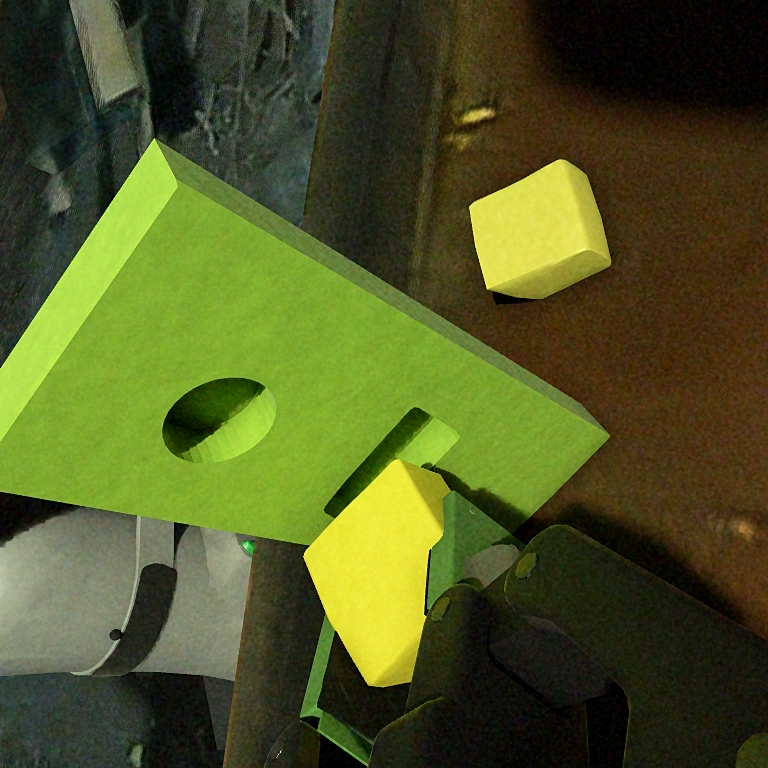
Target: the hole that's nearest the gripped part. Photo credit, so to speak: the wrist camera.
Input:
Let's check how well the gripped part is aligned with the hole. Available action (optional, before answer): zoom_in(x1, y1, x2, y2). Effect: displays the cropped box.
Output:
zoom_in(170, 350, 540, 720)
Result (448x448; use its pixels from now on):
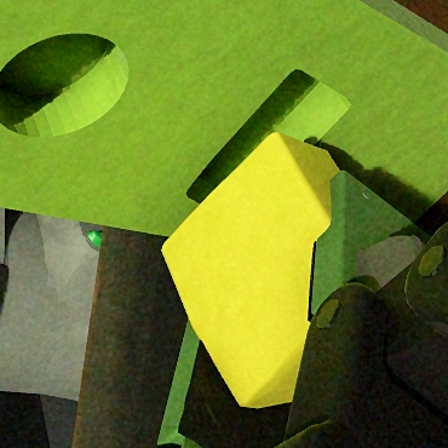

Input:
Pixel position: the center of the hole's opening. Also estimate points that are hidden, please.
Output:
[265, 150]

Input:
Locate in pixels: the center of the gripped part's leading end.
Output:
[239, 200]

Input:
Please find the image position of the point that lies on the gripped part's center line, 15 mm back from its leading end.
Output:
[274, 264]

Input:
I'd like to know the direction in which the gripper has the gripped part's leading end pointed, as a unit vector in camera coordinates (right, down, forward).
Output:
[-0.45, -0.68, 0.58]

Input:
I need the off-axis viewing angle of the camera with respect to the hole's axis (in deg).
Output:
56

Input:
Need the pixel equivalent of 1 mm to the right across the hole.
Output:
4.9

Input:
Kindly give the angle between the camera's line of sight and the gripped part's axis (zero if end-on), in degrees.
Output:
63

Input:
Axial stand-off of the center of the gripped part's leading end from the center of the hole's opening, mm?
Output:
8.5 mm

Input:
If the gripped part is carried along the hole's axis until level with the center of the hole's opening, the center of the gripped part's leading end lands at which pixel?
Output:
[221, 168]

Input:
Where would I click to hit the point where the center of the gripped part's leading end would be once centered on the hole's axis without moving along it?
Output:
[283, 181]

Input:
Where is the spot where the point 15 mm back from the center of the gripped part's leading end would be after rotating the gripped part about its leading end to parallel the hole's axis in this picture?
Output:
[273, 262]

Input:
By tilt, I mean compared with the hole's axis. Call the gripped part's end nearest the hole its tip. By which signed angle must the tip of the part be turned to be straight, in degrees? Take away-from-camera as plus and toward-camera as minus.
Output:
+5°

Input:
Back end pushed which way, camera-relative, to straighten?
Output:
Toward the camera.
